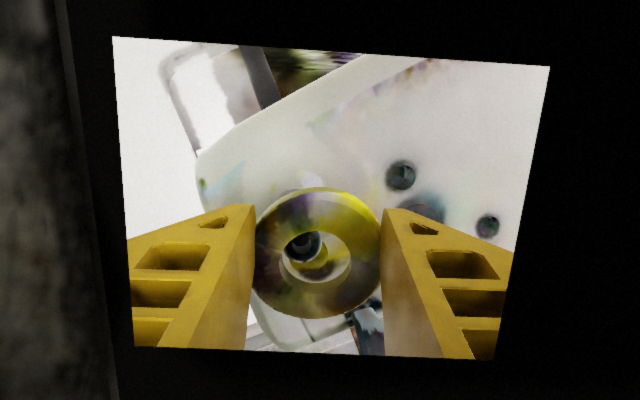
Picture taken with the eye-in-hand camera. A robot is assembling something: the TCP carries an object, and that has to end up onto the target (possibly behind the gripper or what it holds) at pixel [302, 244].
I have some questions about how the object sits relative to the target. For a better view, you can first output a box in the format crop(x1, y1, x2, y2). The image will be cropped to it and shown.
crop(230, 160, 430, 360)
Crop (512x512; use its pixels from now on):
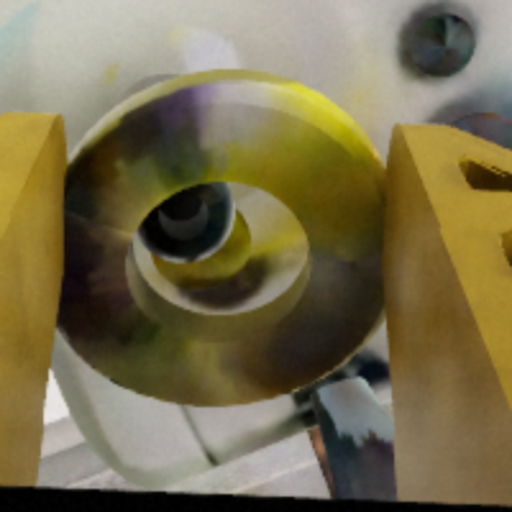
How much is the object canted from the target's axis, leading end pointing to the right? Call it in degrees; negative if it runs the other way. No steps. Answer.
9
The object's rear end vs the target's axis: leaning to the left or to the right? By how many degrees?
left, 9°
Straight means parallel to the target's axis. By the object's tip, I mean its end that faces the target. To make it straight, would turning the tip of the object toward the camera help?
No
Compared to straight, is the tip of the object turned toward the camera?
Yes
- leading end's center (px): (217, 235)
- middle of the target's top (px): (185, 215)
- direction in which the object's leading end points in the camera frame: [0.01, -0.39, 0.92]
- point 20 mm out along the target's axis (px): (202, 290)
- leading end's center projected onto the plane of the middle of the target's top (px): (209, 210)
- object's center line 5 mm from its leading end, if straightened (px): (222, 254)
